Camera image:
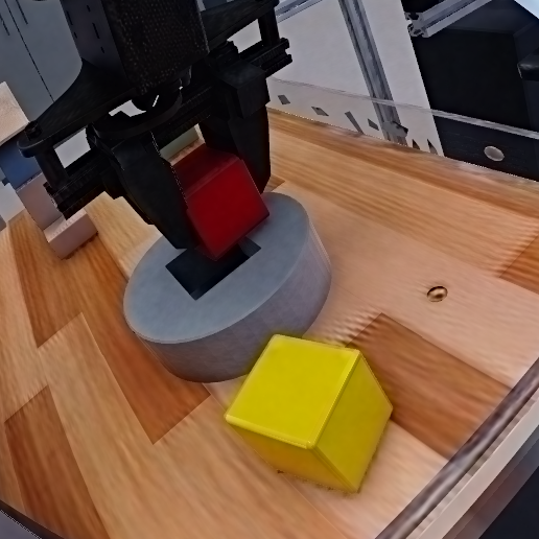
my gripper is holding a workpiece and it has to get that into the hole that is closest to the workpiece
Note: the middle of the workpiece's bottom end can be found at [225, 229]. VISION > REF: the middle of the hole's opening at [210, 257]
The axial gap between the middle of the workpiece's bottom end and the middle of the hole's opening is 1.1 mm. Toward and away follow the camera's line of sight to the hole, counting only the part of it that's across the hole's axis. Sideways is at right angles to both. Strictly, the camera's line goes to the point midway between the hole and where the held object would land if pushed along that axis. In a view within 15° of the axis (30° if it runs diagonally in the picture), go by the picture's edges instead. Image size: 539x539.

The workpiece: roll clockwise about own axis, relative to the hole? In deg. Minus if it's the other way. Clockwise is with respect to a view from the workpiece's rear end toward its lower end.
-6
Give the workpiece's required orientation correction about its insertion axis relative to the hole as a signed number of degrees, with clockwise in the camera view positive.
6°
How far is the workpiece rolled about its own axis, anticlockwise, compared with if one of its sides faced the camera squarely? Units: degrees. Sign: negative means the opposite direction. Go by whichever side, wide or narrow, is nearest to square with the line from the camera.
18
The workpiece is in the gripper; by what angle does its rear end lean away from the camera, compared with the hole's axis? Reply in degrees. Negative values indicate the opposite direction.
1
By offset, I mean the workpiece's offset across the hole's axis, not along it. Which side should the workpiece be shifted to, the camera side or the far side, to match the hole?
The camera side, 10.5 mm.
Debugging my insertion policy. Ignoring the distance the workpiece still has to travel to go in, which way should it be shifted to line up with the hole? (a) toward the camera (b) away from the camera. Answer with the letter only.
a
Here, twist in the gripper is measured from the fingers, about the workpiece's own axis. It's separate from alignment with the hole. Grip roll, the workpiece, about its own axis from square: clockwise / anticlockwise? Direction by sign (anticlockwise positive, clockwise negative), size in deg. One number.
-1
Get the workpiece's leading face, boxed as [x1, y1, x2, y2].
[181, 199, 271, 263]
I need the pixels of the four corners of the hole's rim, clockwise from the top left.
[164, 266], [224, 220], [262, 248], [195, 301]
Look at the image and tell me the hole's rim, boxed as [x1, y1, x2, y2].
[164, 220, 262, 301]
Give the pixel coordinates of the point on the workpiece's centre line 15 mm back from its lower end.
[207, 198]
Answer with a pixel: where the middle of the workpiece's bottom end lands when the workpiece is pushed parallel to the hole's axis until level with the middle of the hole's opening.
[226, 231]
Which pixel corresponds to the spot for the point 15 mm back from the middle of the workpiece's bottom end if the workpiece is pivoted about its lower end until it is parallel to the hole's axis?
[207, 198]
